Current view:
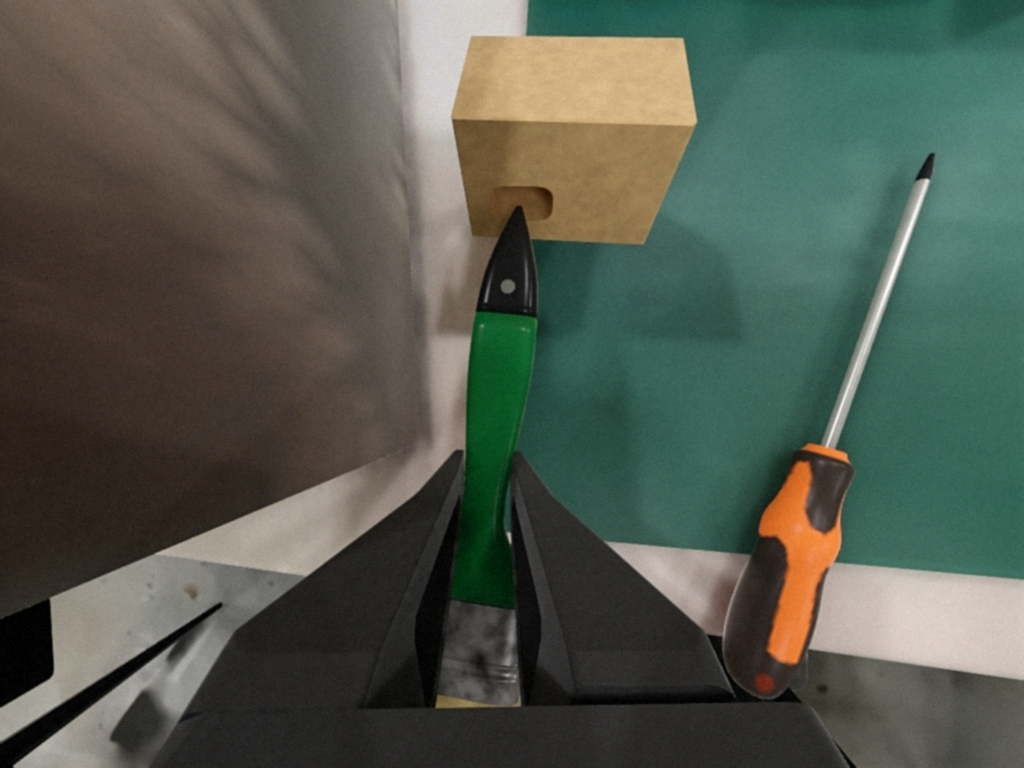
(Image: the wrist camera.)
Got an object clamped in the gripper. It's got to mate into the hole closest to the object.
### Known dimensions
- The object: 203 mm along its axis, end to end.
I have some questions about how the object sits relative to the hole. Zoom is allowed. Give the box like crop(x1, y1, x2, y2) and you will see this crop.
crop(380, 120, 680, 420)
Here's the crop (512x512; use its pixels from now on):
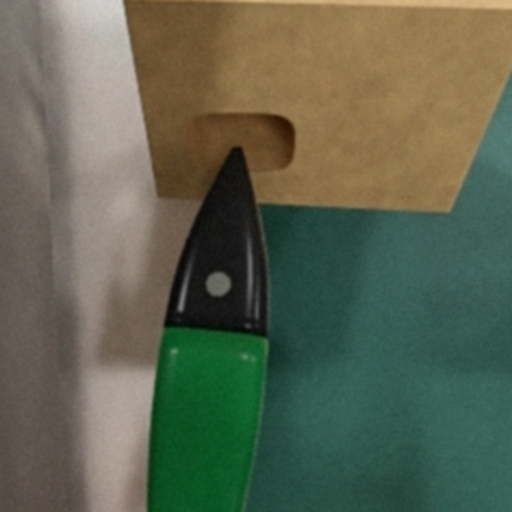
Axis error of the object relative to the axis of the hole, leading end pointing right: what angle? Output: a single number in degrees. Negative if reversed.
0
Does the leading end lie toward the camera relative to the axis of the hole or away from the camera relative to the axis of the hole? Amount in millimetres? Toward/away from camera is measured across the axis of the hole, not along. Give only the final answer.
0 mm
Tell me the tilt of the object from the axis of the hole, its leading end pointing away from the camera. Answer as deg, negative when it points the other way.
-20
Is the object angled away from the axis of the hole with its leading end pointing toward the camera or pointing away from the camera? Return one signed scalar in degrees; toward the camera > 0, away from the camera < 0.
20
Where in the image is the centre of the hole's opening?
[240, 144]
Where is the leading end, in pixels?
[237, 150]
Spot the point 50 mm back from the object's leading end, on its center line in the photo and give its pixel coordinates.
[208, 397]
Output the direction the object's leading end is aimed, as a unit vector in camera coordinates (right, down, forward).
[0.12, -0.99, 0.02]
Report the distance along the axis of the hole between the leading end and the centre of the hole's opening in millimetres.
1 mm
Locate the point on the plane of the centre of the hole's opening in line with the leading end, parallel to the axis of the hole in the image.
[238, 145]
